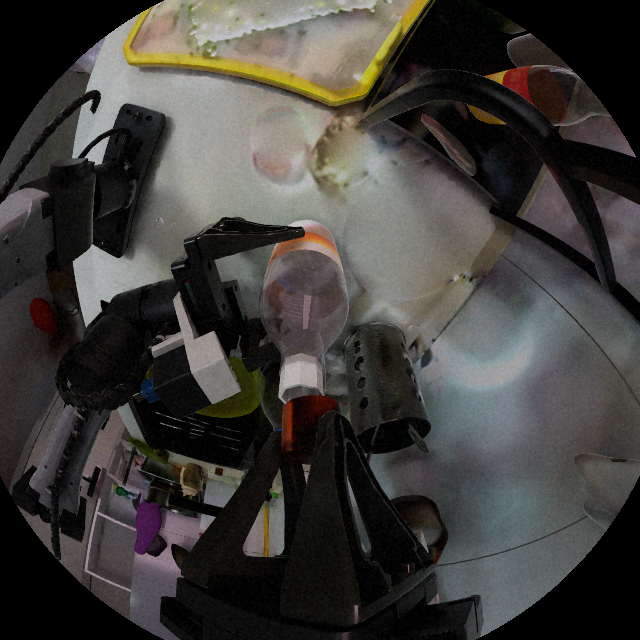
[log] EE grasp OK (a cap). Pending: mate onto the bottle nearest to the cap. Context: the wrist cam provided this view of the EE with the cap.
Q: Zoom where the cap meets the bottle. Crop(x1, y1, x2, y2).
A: crop(230, 340, 360, 470)
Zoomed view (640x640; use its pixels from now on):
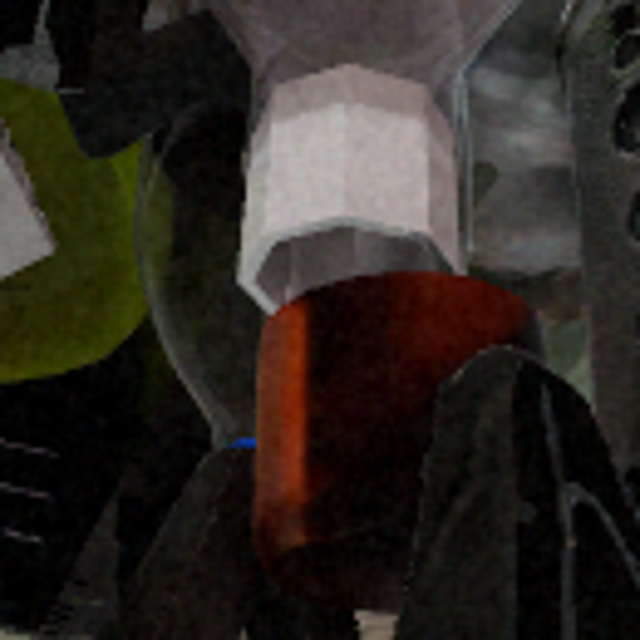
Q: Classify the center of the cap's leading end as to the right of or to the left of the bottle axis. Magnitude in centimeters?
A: Right, 0.52 cm
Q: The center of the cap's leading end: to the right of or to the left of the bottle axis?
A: Right
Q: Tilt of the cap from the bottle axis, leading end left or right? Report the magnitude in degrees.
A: Left, 1.6°
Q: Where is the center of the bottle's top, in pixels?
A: [349, 282]
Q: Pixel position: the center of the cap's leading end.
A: [402, 347]
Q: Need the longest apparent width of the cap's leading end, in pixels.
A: 285 px
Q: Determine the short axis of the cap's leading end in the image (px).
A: 137 px
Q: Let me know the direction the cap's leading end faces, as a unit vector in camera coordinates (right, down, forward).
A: [-0.06, -0.64, 0.77]
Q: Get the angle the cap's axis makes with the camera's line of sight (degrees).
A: 60.8°
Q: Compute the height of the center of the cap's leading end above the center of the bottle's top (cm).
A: 0.84 cm
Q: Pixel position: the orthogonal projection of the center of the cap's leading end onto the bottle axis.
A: [348, 352]
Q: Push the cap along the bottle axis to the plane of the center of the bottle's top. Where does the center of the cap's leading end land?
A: [401, 277]
